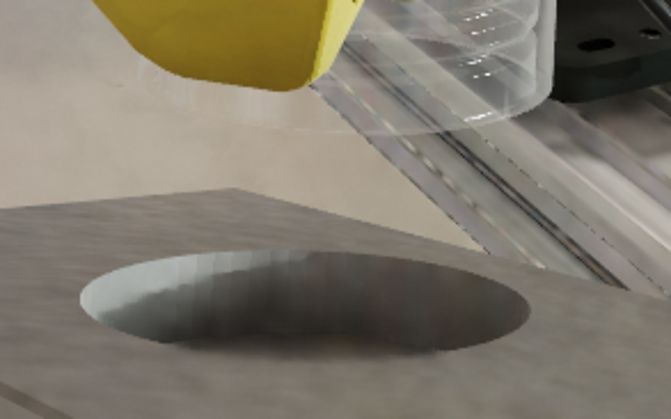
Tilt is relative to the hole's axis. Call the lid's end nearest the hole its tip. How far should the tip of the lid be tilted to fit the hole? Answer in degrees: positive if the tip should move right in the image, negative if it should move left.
-2°
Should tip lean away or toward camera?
toward
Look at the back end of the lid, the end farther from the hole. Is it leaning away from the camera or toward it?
Toward it
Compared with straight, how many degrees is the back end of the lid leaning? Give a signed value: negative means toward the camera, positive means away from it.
-10°
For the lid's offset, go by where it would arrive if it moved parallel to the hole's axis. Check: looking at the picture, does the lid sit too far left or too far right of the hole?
Too far right
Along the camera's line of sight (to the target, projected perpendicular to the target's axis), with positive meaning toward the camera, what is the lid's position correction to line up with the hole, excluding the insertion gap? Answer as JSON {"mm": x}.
{"mm": -2}
